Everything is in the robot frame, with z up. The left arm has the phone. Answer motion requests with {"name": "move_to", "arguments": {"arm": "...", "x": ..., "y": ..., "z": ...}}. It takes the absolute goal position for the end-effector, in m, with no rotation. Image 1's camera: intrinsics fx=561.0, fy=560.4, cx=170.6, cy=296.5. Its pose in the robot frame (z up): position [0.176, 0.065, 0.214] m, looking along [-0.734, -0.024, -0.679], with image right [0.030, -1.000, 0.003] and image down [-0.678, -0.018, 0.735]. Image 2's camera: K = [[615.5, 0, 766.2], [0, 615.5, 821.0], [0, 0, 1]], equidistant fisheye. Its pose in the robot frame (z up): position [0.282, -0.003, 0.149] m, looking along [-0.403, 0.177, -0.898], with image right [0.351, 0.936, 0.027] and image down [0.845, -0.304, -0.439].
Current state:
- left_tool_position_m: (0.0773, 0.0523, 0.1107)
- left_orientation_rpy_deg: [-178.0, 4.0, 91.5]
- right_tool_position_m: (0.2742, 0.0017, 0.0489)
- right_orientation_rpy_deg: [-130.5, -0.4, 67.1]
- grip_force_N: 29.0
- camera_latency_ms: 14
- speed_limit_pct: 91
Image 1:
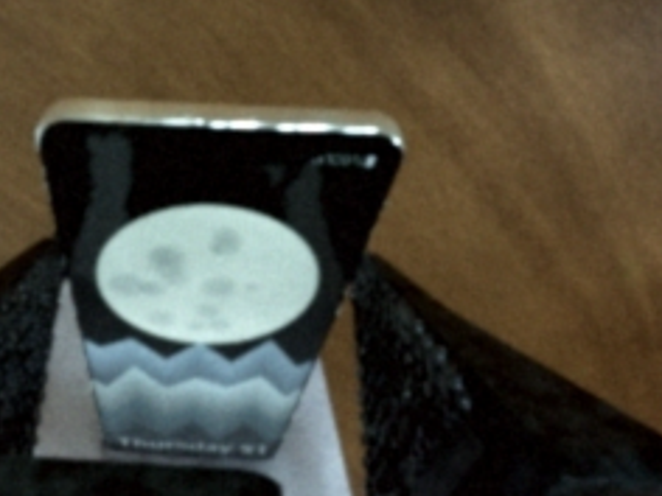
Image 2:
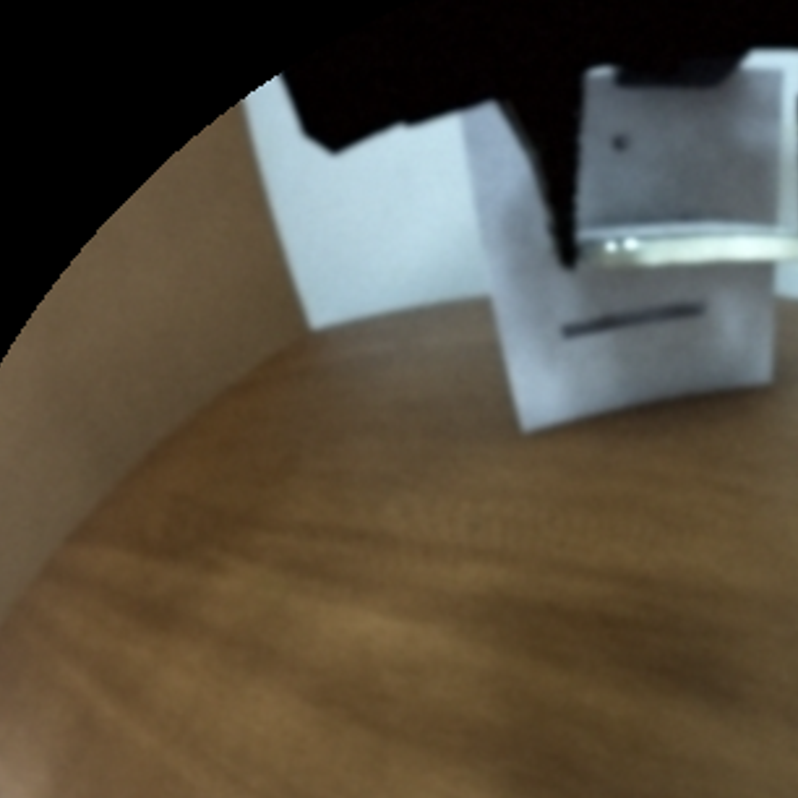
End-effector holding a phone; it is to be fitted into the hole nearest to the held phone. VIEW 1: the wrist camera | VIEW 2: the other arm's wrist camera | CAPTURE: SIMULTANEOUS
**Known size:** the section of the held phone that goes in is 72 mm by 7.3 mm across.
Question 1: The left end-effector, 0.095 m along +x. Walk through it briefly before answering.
Now at (0.0773, 0.0523, 0.1107)
Move by (0.0950, 0.0000, 0.0000)
x: 0.0773 + 0.0950 = 0.1723
y: 0.0523 + 0.0000 = 0.0523
z: 0.1107 + 0.0000 = 0.1107
Answer: {"name": "move_to", "arguments": {"arm": "left", "x": 0.1723, "y": 0.0523, "z": 0.1107}}
